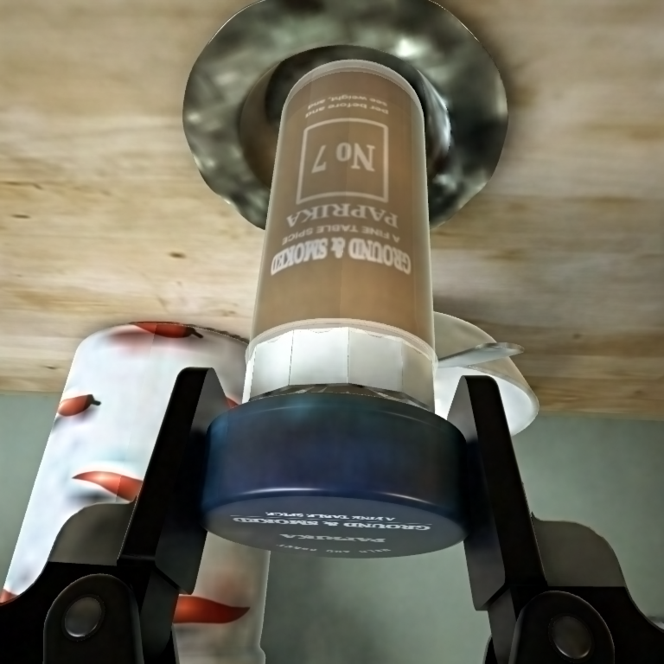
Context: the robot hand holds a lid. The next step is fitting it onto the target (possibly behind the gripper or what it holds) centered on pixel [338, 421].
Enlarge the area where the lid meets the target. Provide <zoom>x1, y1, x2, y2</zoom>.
<zoom>140, 190, 530, 580</zoom>
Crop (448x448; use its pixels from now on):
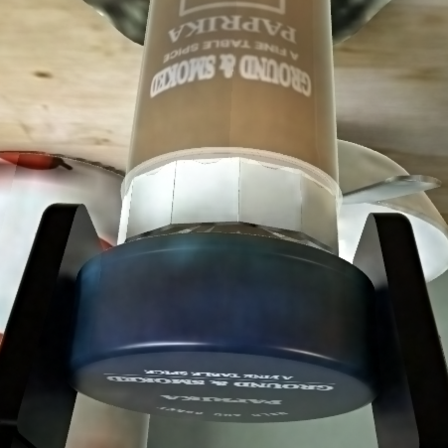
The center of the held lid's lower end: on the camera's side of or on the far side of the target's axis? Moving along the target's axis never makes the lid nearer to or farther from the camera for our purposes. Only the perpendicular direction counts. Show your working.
Leading end at [224, 298], target at [228, 265]
Gap along the axis ≈ 10.4 mm
Pushed straight on, it lands at [226, 242]
Its miss has a component of 22.6 px towards the camera
Scale that way ≈ 1.78 px/mm
Offset = 22.6 / 1.78 = 12.7 mm
So: Camera's side
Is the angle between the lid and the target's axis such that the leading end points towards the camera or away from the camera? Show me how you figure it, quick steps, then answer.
If it were straight, the lid would be seen about 74° from end-on
It's seen about 69° from end-on
Its back end leans 74 - 69 = 5° towards the camera, so its leading end points away from the camera
So: Away
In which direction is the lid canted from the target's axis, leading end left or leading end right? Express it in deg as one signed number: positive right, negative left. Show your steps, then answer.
Leading end at [224, 298]
10 mm back along its center line: [222, 355]
If it were straight, that would be at [222, 356]
The difference has a component of 0.4 px left
At about 5.96 px/mm, that's 0.4 / 5.96 = 0.1 mm
Its back end leans asin(0.1 / 10) = 1° that way, so its leading end points right
So: +1
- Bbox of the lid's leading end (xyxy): [76, 231, 375, 342]
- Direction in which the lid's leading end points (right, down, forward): [0.05, -0.83, 0.55]
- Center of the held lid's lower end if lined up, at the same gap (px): [226, 316]
